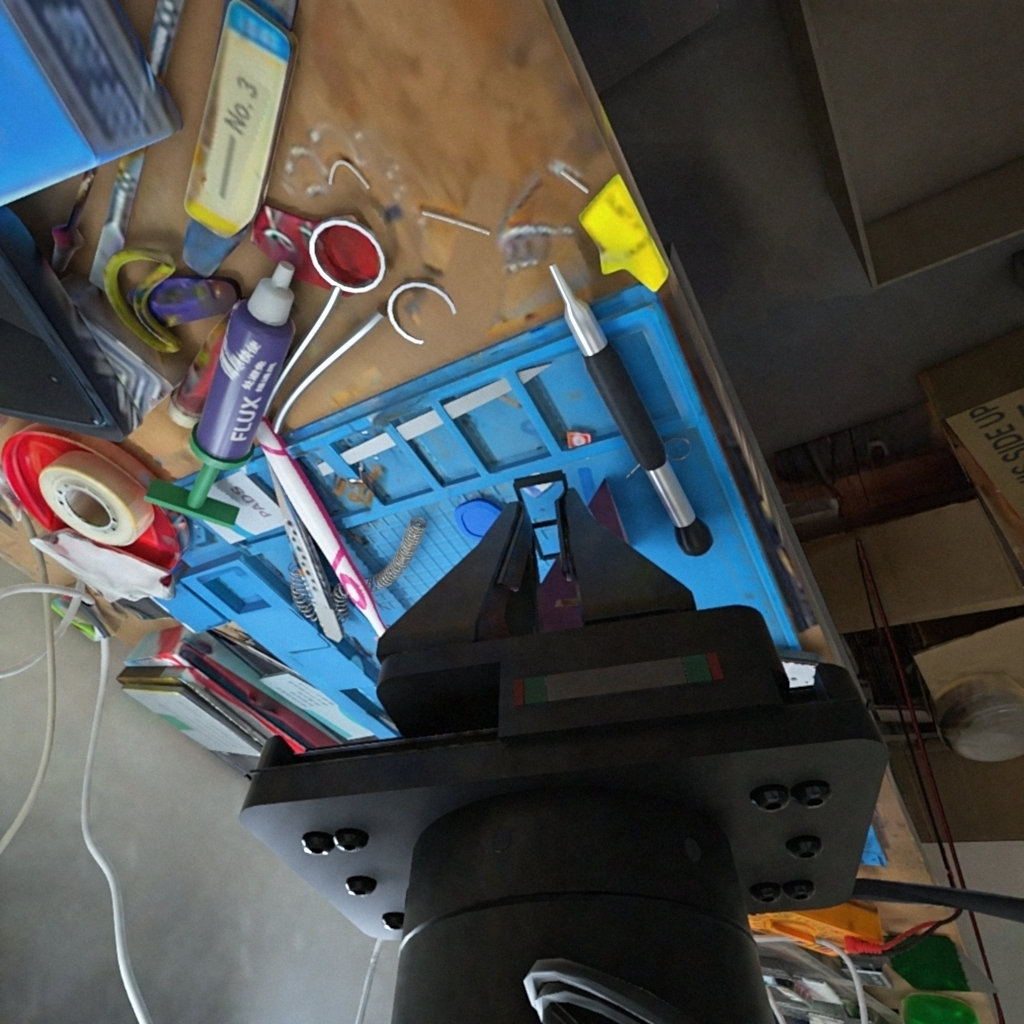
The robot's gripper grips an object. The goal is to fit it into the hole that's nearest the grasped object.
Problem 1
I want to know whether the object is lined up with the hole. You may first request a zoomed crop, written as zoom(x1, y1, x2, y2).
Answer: zoom(470, 430, 660, 620)
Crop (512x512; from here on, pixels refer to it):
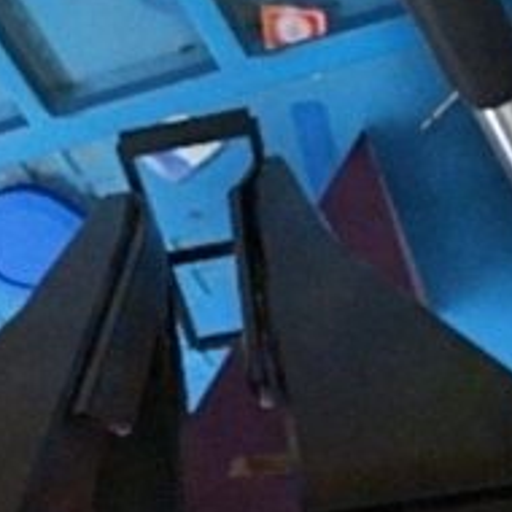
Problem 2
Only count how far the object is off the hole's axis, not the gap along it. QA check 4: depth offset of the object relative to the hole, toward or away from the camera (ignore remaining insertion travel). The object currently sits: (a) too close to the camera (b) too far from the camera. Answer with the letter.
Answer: b
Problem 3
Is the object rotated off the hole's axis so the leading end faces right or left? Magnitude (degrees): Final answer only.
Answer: 7 deg left
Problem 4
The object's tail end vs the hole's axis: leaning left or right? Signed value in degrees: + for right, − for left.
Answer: 7
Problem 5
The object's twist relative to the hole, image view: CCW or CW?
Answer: CCW
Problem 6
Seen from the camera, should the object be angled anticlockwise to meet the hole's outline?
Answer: No
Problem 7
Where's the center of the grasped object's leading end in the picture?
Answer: (247, 340)
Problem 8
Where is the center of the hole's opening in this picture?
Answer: (303, 462)
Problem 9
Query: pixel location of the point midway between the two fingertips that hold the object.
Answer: (214, 231)
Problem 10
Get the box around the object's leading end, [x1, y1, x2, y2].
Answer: [190, 326, 305, 354]
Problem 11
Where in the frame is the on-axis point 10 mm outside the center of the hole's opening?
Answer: (278, 409)
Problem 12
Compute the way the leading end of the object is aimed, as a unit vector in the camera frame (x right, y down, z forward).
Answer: [0.25, 0.76, 0.59]
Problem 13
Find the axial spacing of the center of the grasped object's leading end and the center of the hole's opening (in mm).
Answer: 18.1
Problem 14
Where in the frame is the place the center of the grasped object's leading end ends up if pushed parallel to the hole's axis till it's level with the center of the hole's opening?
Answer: (293, 437)
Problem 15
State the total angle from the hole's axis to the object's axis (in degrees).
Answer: 7
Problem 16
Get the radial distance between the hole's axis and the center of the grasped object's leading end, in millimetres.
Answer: 4.5
